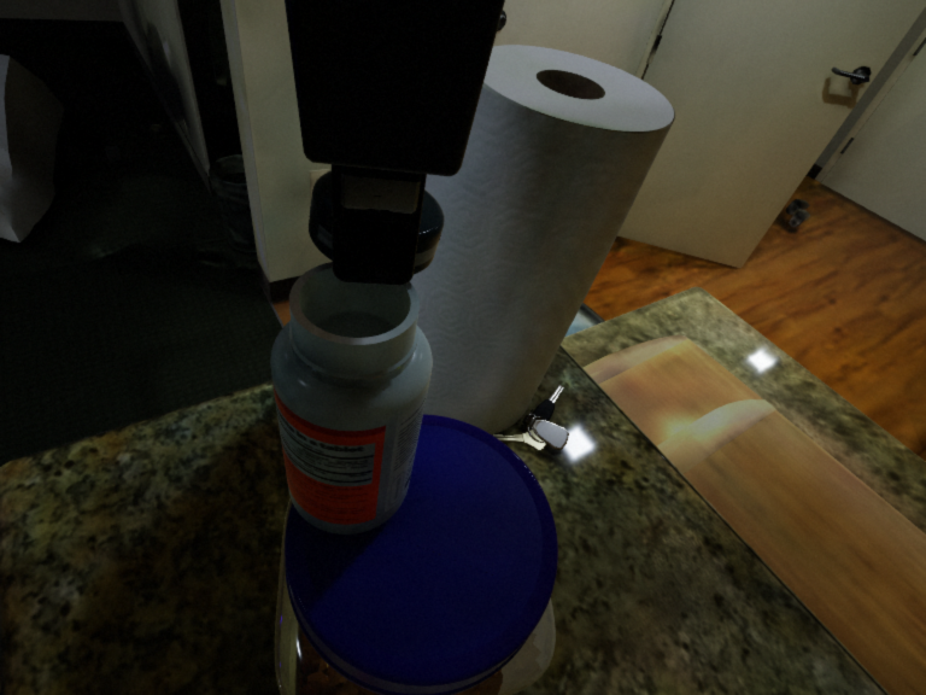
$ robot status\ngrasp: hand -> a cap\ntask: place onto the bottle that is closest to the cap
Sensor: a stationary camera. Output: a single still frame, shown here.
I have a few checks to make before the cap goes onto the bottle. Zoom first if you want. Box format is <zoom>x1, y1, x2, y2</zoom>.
<zoom>240, 130, 520, 410</zoom>
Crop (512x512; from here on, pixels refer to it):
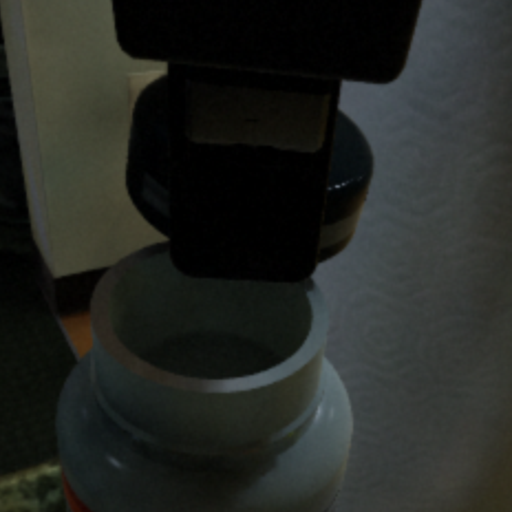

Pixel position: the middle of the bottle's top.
(212, 308)

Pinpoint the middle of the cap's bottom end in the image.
(244, 198)

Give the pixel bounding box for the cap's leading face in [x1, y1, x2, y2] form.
[124, 134, 354, 271]

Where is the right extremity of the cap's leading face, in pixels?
(355, 220)

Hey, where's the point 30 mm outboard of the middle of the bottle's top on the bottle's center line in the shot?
(218, 136)

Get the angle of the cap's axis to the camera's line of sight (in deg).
57

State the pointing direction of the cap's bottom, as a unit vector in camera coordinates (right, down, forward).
[-0.30, 0.69, 0.66]

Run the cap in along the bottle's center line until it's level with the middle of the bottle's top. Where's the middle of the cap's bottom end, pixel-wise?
(243, 223)

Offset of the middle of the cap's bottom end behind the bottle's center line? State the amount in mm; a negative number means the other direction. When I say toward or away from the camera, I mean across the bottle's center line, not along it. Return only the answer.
23

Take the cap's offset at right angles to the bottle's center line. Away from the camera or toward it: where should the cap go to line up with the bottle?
Toward it

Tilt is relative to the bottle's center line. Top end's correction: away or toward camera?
toward

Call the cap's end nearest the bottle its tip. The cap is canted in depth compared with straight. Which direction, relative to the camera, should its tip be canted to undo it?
Away from the camera

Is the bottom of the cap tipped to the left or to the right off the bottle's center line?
Left

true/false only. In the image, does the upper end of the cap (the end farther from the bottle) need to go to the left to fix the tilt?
true
